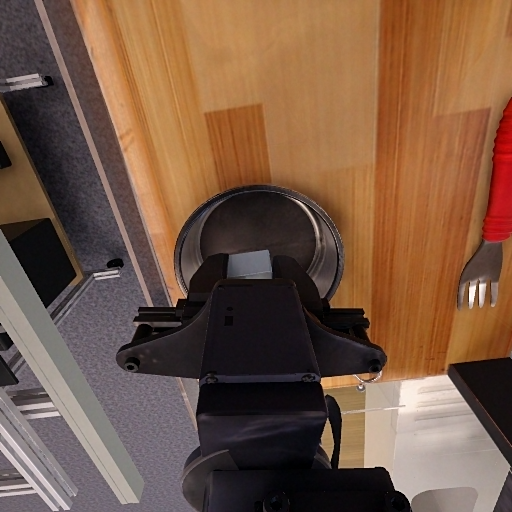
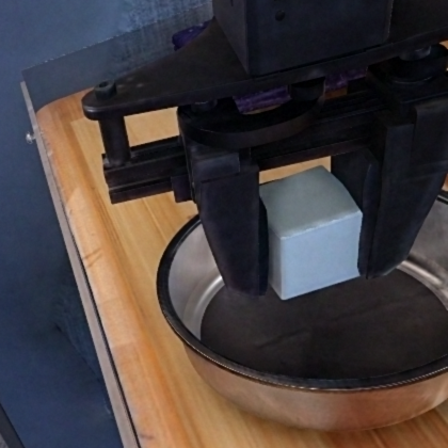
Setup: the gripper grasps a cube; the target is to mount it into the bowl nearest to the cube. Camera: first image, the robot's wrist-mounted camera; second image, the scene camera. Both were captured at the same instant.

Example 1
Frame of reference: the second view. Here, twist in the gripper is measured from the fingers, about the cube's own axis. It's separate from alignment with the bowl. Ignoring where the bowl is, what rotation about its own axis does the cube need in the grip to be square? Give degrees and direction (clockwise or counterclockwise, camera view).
11° clockwise
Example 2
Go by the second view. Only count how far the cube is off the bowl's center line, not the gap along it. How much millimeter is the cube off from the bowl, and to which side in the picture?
4.4 mm to the left
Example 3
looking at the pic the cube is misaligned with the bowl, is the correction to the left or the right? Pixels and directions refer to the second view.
to the right
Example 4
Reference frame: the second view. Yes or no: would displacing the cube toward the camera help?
No
